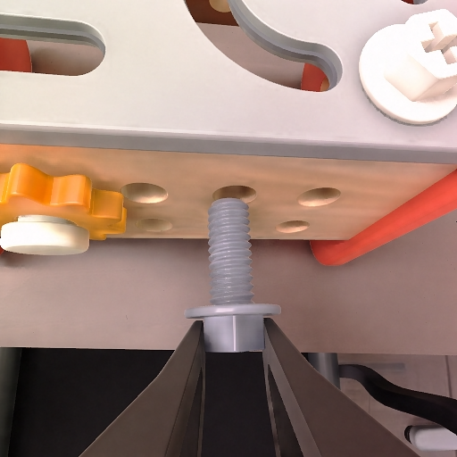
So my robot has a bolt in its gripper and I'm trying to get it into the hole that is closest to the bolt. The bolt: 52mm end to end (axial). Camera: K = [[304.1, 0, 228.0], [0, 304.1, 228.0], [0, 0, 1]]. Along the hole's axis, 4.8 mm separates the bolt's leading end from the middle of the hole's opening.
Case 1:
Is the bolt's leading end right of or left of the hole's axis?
left

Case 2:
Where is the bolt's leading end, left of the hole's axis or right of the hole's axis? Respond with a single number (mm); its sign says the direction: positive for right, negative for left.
-2

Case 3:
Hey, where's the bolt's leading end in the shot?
(229, 204)

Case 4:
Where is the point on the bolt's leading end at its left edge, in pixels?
(210, 205)

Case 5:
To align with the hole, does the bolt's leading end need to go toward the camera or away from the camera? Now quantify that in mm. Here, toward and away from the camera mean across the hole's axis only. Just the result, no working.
2 mm away

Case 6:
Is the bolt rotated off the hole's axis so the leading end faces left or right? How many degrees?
0°

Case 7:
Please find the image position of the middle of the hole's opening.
(234, 195)

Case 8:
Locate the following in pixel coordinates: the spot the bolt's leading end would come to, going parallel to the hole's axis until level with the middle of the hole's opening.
(228, 193)

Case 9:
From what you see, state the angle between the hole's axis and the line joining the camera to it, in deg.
64

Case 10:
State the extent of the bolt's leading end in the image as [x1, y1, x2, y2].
[210, 196, 247, 211]

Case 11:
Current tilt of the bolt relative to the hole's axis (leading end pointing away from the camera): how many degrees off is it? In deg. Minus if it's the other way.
-2

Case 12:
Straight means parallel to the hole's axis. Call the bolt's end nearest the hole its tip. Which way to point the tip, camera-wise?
Away from the camera.

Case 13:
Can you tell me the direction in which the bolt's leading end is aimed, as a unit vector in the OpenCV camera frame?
[-0.04, -0.95, 0.31]
